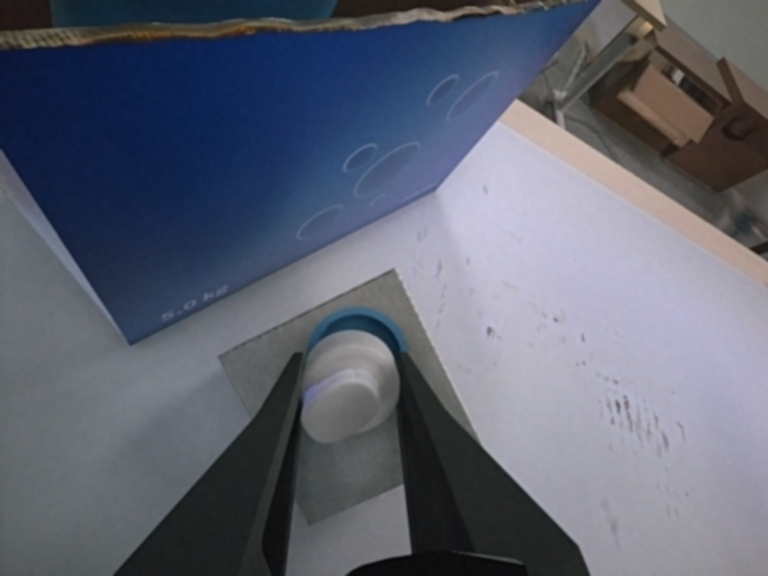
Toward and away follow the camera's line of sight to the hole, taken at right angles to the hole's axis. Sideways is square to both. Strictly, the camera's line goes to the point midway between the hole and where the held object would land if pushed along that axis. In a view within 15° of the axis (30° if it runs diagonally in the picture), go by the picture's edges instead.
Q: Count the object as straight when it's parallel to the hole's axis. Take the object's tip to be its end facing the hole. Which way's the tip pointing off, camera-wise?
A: Toward the camera.
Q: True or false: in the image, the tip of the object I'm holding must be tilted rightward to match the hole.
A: True
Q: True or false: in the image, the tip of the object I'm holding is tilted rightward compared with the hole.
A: False
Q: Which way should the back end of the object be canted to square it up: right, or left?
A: It should be canted left.
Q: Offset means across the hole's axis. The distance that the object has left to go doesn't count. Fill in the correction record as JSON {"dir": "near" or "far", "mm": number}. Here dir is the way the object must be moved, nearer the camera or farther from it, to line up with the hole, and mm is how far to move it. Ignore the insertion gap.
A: {"dir": "near", "mm": 2.1}
